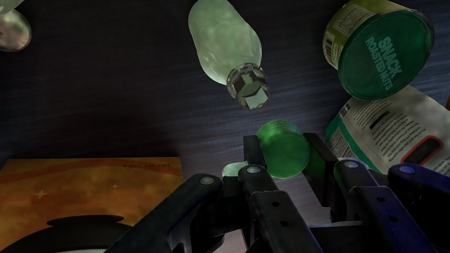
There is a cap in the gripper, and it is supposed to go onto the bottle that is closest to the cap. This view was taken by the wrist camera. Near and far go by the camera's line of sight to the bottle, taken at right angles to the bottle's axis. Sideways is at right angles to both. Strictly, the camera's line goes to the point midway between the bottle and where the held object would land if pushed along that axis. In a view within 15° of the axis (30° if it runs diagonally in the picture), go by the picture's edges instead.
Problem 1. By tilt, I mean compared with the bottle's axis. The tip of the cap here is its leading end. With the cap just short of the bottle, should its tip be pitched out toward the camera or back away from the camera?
Out toward the camera
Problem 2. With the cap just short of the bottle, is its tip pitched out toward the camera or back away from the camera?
Back away from the camera
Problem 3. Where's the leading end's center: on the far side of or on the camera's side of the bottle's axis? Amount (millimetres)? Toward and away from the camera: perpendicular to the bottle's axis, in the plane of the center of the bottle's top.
Far side, 12 mm
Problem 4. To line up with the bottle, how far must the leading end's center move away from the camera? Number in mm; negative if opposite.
-12
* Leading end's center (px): [277, 141]
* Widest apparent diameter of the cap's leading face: 48 px
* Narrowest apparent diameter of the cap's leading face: 43 px
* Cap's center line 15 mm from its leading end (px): [283, 153]
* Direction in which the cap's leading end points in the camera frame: [-0.06, -0.35, 0.93]
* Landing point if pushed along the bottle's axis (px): [261, 112]
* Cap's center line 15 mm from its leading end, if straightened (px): [287, 159]
